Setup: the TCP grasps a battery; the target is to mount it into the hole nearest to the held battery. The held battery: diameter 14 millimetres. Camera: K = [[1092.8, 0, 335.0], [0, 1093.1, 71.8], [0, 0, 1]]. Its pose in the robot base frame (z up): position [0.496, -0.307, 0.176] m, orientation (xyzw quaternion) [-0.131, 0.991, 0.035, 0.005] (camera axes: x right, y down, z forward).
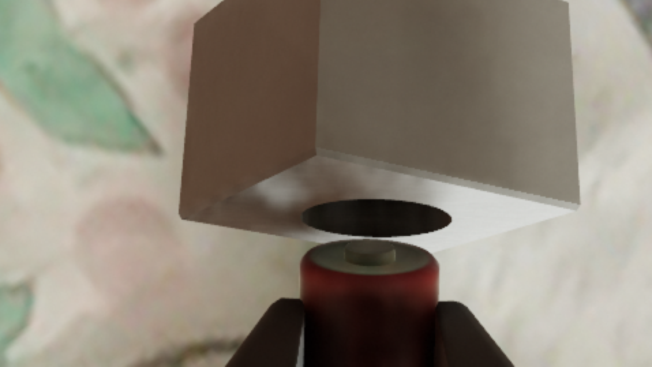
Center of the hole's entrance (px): [375, 219]
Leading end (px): [369, 244]
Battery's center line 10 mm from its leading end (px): [368, 340]
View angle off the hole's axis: 75.6°
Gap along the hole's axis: 3.0 mm
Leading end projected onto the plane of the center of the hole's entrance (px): [370, 215]
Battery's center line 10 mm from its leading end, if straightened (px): [368, 346]
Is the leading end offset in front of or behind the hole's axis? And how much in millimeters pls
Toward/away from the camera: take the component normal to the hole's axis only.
1.5 mm in front
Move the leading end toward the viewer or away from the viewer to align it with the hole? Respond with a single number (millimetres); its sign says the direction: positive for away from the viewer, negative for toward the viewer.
1.5
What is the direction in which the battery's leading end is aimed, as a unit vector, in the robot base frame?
[0.24, -0.97, 0.06]
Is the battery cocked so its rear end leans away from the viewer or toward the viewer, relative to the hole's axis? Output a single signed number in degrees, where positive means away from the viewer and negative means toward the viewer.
29.2
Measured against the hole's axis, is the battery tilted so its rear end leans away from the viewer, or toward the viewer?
Away
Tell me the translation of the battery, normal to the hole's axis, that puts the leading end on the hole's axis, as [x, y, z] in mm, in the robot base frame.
[-0.7, 0.5, -1.3]
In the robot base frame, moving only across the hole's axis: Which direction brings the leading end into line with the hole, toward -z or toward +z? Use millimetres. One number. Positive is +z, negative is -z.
-1.3
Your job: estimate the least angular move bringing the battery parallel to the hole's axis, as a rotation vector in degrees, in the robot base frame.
[28, 7, 0]
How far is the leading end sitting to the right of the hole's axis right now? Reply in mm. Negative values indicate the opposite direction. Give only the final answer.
-0.6
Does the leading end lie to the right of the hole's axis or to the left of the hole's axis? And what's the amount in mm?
0.6 mm left
